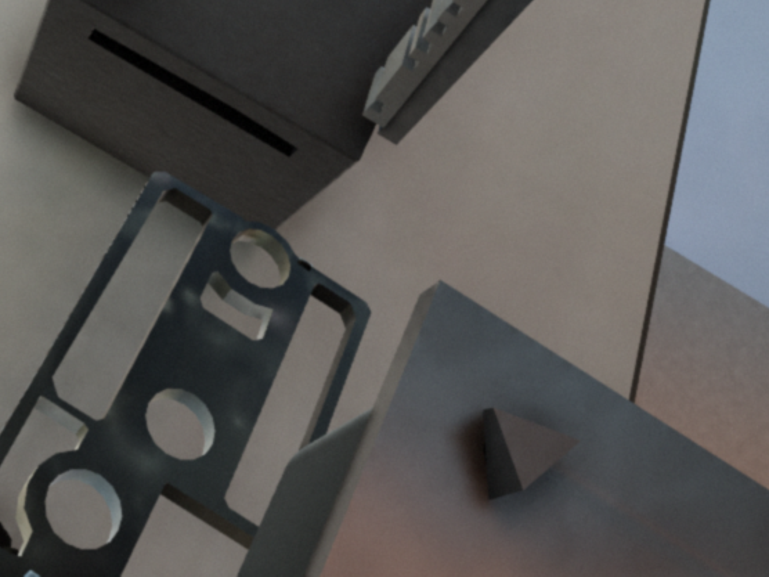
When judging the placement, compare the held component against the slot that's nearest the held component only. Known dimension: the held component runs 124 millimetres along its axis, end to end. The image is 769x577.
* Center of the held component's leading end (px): x=264, y=232
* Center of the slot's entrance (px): x=192, y=92
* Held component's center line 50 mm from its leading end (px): x=132, y=509
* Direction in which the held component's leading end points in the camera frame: [0.38, -0.58, 0.72]
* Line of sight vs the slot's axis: 64°
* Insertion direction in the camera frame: [0.45, -0.77, 0.46]
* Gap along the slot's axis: 20 mm
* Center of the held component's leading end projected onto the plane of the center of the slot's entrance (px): x=317, y=125
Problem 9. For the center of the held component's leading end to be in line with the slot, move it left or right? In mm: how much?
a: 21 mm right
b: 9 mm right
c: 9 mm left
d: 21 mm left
d
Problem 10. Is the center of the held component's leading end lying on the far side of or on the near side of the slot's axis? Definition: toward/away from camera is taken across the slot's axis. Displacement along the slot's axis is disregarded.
Near side
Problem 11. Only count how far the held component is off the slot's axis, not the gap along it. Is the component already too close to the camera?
Yes
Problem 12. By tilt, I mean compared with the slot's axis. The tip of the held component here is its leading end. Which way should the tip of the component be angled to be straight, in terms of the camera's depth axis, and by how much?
Toward the camera, 19°
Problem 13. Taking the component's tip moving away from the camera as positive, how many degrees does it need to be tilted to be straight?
-19°
